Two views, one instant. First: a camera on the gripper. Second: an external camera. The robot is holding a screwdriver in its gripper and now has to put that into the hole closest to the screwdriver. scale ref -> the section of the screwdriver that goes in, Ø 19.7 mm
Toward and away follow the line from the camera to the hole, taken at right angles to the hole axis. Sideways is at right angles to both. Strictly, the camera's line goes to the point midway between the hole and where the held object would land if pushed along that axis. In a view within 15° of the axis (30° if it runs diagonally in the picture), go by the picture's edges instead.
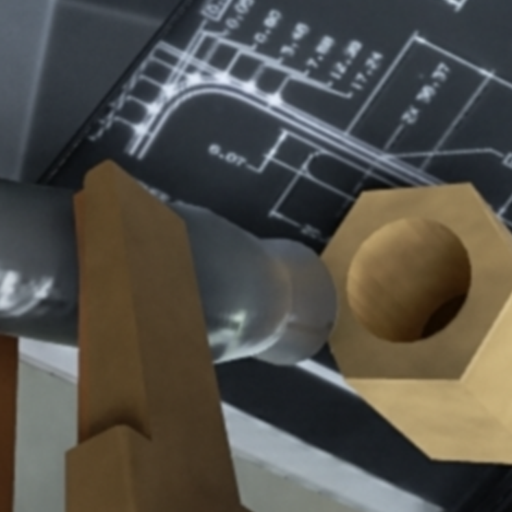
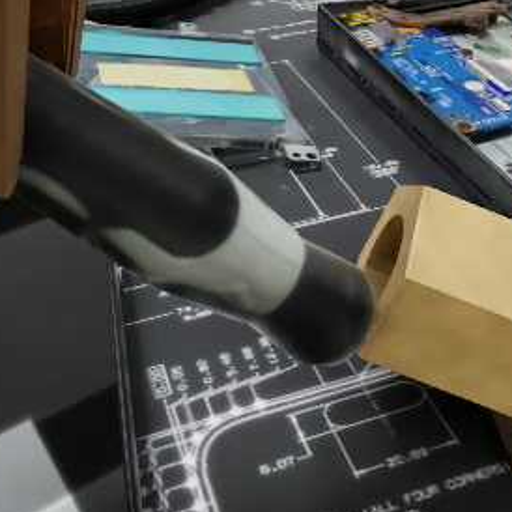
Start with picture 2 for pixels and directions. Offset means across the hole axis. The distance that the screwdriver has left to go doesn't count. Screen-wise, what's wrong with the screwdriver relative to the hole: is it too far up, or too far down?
It's too far down on the screen.
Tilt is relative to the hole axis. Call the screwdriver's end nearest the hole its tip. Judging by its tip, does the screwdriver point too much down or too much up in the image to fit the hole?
down
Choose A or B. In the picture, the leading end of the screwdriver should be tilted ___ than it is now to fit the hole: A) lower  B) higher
B
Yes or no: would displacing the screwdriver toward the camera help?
No
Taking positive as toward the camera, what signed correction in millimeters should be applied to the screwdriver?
-12.6 mm
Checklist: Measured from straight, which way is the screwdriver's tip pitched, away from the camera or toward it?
The tip is pitched 18° away from the camera.
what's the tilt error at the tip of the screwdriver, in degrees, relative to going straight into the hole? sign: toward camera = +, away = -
-18°
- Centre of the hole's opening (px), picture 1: (407, 278)
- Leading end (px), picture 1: (294, 302)
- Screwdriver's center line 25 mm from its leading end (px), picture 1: (212, 290)
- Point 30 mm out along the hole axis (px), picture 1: (317, 184)
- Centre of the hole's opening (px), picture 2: (378, 265)
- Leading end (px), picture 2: (345, 324)
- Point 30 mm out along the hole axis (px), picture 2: (228, 206)
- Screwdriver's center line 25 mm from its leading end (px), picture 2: (226, 250)
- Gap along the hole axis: 5.1 mm
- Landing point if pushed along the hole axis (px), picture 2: (372, 335)
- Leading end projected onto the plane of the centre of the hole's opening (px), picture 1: (309, 316)
